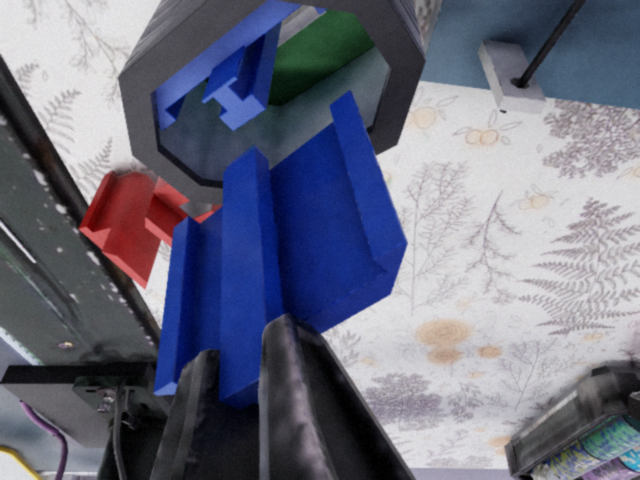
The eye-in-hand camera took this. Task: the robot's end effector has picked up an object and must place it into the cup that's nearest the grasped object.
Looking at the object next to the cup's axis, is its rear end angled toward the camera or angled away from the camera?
Toward
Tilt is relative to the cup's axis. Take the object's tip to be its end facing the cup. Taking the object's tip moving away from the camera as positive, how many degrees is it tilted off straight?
6.5°
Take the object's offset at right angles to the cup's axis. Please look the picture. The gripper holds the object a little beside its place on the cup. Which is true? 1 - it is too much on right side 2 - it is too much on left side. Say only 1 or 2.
1
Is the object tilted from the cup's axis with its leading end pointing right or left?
Left
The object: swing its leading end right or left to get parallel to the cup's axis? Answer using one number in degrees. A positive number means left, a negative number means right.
-8.0
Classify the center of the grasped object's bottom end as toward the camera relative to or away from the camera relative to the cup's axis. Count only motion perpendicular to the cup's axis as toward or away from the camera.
Away
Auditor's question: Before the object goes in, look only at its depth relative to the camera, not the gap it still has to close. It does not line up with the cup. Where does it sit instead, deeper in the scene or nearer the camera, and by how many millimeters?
Deeper in the scene, 11.4 mm
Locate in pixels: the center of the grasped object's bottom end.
(260, 170)
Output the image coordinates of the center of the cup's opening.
(264, 113)
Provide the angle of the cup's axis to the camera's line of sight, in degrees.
35.4°
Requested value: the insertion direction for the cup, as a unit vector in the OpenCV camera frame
[0.03, -0.76, 0.65]
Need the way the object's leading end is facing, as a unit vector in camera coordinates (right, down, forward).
[-0.13, -0.70, 0.70]
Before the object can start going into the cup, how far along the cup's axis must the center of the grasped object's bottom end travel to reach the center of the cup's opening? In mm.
13.2 mm
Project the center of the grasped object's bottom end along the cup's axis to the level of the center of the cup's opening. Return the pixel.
(265, 143)
